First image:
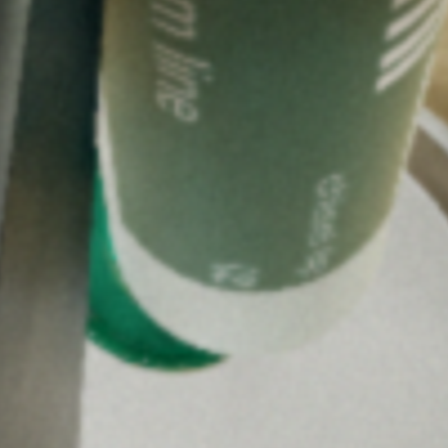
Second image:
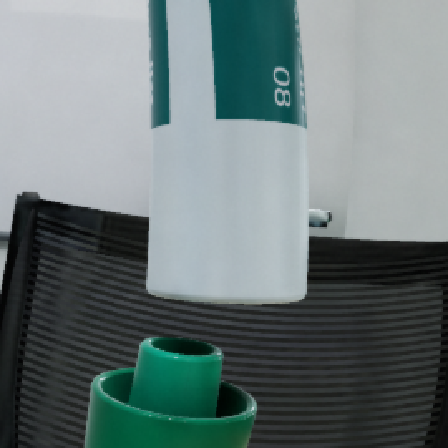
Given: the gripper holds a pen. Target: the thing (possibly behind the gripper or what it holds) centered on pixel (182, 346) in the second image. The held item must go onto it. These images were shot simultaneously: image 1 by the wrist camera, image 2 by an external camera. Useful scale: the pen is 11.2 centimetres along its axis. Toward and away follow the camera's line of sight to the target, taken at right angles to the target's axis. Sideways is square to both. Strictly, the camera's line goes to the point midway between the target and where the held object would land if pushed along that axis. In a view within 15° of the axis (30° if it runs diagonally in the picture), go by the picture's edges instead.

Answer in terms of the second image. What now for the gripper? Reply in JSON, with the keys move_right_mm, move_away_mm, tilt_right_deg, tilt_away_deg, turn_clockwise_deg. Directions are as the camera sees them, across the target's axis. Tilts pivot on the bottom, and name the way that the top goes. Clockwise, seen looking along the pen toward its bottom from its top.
{"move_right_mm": -4.0, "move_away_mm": -3.5, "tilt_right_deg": 5, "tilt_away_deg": -4, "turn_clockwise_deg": 0}
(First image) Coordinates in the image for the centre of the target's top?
(170, 222)
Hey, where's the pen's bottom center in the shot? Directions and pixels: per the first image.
(248, 218)
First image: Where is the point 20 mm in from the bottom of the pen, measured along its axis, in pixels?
(253, 125)
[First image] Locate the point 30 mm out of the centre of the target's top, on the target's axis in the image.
(157, 138)
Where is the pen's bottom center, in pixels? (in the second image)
(225, 296)
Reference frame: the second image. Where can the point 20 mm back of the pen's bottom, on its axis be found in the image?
(228, 112)
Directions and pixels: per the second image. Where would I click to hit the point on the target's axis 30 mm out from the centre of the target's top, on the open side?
(209, 61)
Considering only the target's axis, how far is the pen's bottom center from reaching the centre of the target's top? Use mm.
5 mm
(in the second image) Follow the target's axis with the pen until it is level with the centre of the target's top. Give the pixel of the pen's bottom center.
(218, 343)
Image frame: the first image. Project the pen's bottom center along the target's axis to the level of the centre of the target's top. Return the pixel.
(246, 230)
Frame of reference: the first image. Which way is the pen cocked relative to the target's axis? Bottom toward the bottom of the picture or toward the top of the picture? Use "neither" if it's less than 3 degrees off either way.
Down
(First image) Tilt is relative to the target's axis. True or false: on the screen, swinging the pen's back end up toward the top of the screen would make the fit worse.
True
